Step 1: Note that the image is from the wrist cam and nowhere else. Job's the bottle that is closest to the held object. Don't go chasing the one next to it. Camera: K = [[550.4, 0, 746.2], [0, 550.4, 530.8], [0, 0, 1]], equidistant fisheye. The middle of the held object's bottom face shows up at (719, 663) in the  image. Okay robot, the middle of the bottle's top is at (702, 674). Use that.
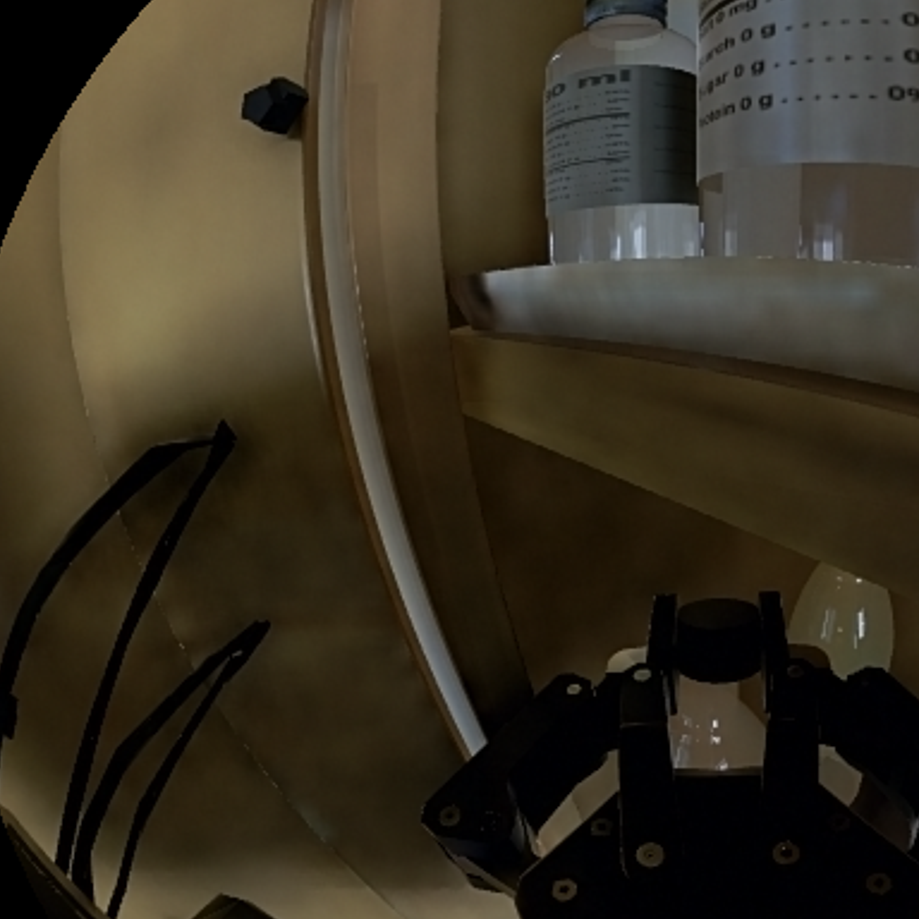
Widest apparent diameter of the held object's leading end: 87 px
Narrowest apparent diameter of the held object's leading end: 39 px
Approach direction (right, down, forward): [0.00, 0.87, 0.49]
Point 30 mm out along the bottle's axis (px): (697, 606)
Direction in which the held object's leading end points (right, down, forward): [0.02, 0.97, 0.23]
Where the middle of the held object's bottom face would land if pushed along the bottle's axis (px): (720, 673)
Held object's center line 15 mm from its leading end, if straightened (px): (718, 629)

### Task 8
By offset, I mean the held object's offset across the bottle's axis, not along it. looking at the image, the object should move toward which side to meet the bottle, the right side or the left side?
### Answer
the left side

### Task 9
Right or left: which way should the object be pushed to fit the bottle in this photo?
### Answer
It should be pushed to the left.

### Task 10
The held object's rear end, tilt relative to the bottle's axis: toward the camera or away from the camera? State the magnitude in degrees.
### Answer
Away, 16°

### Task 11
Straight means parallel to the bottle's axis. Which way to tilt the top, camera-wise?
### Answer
Toward the camera.
